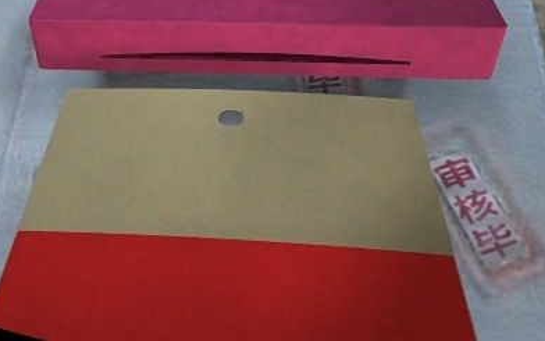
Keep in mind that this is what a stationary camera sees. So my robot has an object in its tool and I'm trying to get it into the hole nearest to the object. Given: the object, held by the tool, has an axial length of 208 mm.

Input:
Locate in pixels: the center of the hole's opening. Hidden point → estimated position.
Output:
(251, 56)

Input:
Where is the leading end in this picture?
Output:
(235, 92)

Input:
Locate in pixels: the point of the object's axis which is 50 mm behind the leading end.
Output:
(222, 322)

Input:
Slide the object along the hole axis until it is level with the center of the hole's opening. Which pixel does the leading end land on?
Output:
(236, 41)

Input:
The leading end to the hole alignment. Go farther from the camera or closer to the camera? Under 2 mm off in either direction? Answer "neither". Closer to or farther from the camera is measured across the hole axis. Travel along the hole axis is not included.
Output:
Farther

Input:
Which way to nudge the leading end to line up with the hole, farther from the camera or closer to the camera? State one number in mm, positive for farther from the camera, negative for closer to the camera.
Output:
+4.2

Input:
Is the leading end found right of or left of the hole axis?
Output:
Left

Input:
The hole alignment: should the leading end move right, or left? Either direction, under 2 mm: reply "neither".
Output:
Right

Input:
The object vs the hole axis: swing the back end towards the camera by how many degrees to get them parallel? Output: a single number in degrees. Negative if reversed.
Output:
+1
